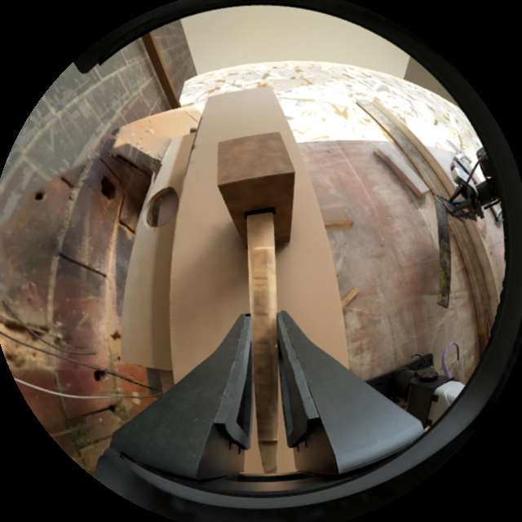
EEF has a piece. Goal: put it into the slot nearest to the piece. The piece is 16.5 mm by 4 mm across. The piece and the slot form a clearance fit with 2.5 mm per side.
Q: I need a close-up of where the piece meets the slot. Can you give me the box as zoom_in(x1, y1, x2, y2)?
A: zoom_in(200, 190, 320, 310)
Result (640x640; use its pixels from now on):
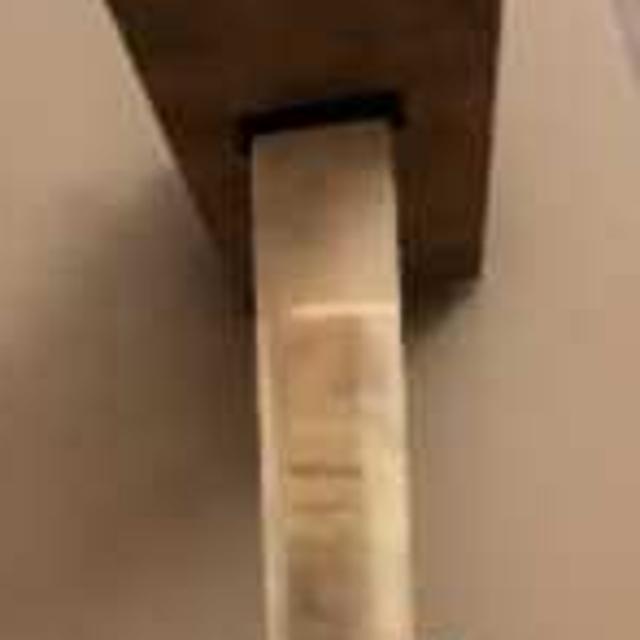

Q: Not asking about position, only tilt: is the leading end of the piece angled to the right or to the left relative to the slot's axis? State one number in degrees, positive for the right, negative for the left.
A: 5

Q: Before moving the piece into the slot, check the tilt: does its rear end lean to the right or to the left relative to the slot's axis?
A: left

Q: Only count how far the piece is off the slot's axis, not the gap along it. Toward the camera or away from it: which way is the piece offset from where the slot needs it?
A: Toward

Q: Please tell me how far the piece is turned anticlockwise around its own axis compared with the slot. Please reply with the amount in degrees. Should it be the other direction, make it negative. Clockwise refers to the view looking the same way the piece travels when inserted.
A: -3

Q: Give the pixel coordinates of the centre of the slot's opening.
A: (320, 123)

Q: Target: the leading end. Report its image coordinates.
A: (324, 129)

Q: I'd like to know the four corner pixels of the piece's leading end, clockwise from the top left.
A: (256, 124), (390, 115), (390, 134), (259, 142)

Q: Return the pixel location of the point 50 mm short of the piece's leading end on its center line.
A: (347, 545)

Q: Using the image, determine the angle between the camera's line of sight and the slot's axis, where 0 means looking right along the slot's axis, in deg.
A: 55°

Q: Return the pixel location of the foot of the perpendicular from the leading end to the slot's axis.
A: (322, 138)

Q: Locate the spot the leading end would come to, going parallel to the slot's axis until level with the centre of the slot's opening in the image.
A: (321, 114)

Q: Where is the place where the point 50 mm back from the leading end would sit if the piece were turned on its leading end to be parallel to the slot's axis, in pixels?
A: (389, 539)
